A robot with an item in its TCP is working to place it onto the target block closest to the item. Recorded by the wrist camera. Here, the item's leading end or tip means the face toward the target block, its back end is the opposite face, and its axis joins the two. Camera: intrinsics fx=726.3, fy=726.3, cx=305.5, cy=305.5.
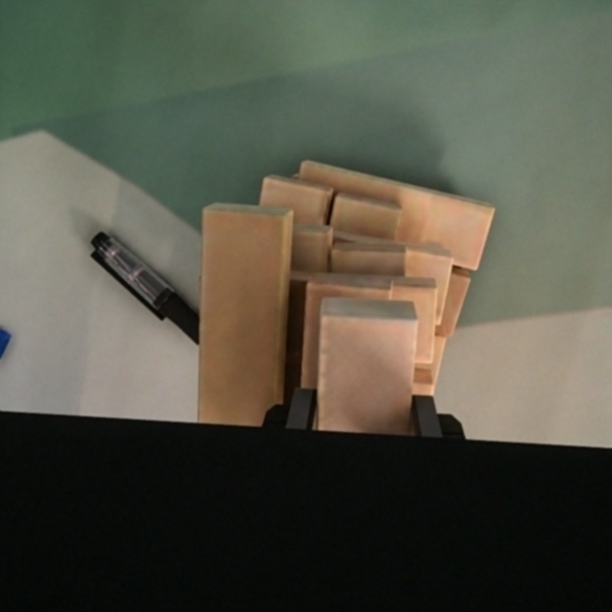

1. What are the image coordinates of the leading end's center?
[361, 421]
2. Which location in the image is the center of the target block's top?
[340, 406]
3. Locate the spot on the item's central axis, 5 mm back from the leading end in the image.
[361, 430]
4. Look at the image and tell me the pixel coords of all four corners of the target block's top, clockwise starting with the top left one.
[304, 281], [393, 288], [373, 523], [292, 514]
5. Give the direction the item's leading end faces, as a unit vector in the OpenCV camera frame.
[0.07, -0.33, 0.94]
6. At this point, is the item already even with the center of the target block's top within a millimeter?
No
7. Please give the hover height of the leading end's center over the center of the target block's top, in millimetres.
10 mm
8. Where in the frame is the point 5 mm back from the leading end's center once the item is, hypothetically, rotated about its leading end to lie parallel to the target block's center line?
[360, 428]
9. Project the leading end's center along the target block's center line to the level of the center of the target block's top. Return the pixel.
[363, 408]
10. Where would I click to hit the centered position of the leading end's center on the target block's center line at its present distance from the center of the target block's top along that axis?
[337, 420]
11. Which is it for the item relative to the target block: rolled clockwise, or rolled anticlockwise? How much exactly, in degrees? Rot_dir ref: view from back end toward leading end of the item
Anticlockwise, 1°
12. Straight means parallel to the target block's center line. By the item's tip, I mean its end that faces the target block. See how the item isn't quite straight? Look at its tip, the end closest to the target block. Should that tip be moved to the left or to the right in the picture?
Right
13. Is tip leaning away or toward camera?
toward
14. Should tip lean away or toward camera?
away
